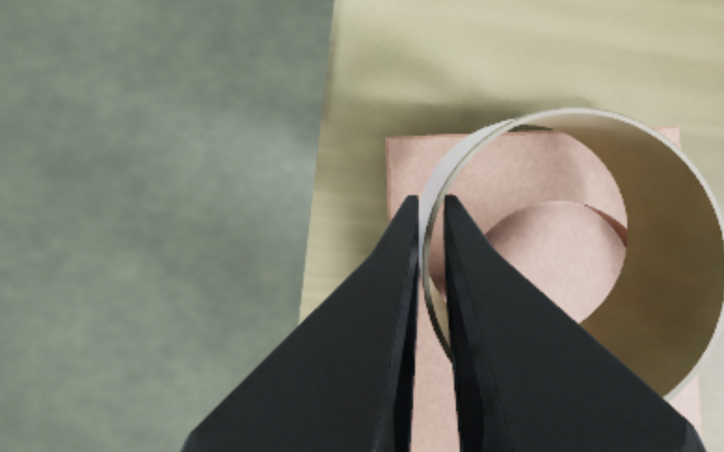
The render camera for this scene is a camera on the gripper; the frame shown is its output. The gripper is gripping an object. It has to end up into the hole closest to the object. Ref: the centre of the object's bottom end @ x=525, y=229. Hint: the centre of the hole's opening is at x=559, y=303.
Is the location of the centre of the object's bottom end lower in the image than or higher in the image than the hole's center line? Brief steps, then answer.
Leading end at x=525, y=229, hole at x=559, y=303
Gap along the axis ≈ 15.7 mm
Pushed straight in, it lands at x=514, y=221
Its miss has a component of 81.9 px up in the image
Scale that way ≈ 2.54 px/mm
Offset = 81.9 / 2.54 = 32.2 mm
Answer: higher
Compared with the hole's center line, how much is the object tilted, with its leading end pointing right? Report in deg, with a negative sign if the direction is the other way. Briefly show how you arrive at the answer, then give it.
Leading end at x=525, y=229
30 mm back along its center line: x=554, y=248
If it were straight, that would be at x=554, y=249
The difference has a component of 0.5 px right
At about 3.35 px/mm, that's 0.5 / 3.35 = 0.1 mm
Its back end leans asin(0.1 / 30) = 0° that way
Answer: 0
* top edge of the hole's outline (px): x=558, y=200
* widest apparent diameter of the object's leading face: 222 px
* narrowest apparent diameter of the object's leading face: 214 px
